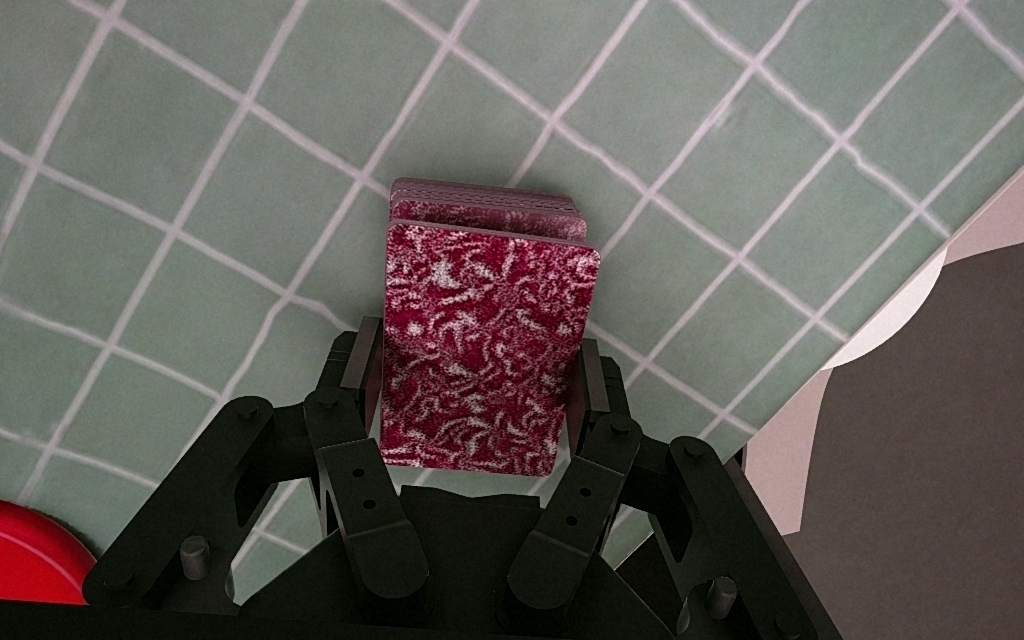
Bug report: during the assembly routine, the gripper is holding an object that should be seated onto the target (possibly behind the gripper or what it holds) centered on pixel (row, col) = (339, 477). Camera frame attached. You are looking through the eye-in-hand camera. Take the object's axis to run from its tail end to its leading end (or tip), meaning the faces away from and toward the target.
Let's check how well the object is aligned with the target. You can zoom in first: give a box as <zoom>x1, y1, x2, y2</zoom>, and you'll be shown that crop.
<zoom>190, 110, 700, 620</zoom>
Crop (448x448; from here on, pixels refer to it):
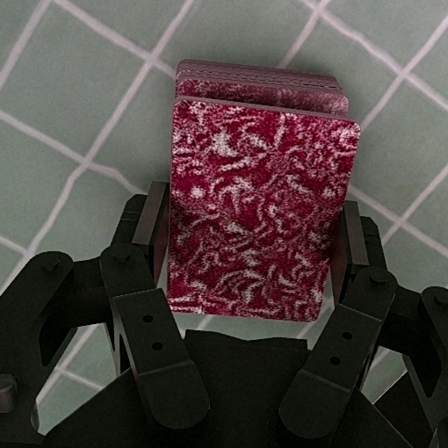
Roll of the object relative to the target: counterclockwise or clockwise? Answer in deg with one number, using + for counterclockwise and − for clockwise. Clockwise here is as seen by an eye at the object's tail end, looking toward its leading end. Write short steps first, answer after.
Across its leading end, its midline runs from x=169, y=209 to x=336, y=227
Matched to the target, that would run from x=169, y=209 to x=336, y=227
So it's rolled about 0°
Final answer: 0
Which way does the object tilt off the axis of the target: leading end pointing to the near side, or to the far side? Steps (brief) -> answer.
Leading end at x=253, y=218
10 mm back along its center line: x=252, y=236
If it were straight, that would be at x=254, y=233
The difference has a component of 3.3 px to the far side
At about 2.62 px/mm, that's 3.3 / 2.62 = 1.3 mm
Its tail end leans asin(1.3 / 10) = 7° that way, so its leading end points to the near side
Final answer: near side
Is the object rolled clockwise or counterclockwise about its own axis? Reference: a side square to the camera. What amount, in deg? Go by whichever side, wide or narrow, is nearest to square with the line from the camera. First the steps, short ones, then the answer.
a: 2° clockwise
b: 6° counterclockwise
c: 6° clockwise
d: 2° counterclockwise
Across its leading end, its midline runs from x=169, y=209 to x=336, y=227
Square to the camera, that would run from x=169, y=212 to x=336, y=224
So it's rolled about 2° clockwise
Final answer: a
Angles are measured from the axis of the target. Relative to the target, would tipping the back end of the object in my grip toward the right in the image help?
Yes
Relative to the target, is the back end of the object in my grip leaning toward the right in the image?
No
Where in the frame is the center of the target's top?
x=252, y=201
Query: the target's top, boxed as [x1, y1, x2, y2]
[167, 75, 351, 304]
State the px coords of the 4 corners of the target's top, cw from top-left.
x=177, y=75, x=351, y=92, x=314, y=304, x=167, y=296
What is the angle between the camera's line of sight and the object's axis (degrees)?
36°
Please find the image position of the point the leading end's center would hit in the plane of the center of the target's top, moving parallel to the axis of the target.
x=252, y=201
